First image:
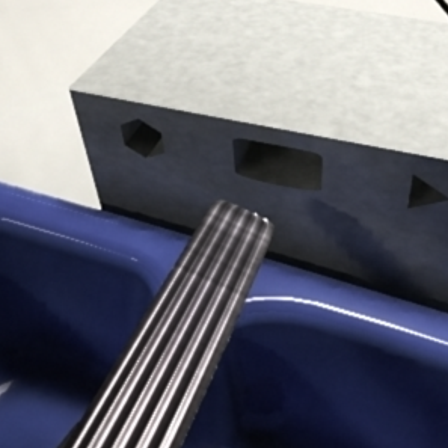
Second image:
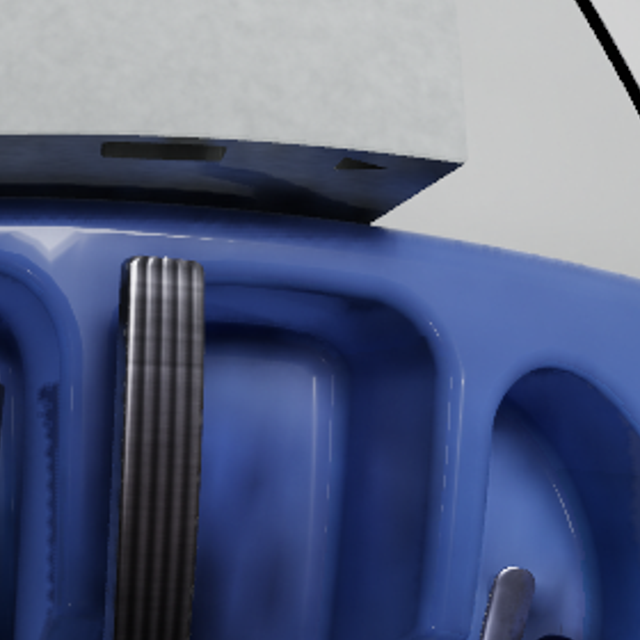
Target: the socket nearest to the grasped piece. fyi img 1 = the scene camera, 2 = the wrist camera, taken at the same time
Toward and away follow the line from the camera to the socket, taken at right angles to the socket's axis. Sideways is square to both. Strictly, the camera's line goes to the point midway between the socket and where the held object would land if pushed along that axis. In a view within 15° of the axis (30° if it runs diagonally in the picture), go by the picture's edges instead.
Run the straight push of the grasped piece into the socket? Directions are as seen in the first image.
Not yet. Twist the grasped piece 19.1 degrees anticlockwise, as seen from its back end. Then push it straight in.
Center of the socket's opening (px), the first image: [277, 165]
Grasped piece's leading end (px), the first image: [244, 217]
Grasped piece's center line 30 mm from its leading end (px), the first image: [164, 368]
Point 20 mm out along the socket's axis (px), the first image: [241, 238]
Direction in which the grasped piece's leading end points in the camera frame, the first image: [0.28, -0.61, 0.74]
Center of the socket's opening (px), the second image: [163, 151]
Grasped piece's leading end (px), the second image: [162, 259]
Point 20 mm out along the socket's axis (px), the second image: [165, 282]
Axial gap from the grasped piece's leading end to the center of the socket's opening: 16.8 mm
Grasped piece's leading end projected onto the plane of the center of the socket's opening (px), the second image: [160, 148]
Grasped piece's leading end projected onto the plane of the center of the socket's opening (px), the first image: [274, 157]
